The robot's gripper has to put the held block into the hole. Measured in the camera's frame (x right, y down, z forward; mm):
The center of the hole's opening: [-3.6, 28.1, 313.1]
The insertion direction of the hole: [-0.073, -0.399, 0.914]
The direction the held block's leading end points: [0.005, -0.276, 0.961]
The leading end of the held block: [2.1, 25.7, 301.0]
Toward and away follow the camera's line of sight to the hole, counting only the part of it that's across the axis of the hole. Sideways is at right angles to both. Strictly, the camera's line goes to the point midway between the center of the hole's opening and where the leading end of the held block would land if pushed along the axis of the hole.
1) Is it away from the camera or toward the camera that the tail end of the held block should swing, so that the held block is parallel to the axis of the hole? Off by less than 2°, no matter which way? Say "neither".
Away
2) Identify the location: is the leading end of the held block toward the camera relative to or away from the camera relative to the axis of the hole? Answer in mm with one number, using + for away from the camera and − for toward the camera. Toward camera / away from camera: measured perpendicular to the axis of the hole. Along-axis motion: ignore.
-6.4
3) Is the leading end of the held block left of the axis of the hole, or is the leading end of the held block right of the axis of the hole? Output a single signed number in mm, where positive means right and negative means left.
5.9
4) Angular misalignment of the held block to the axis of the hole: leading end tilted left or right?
Right
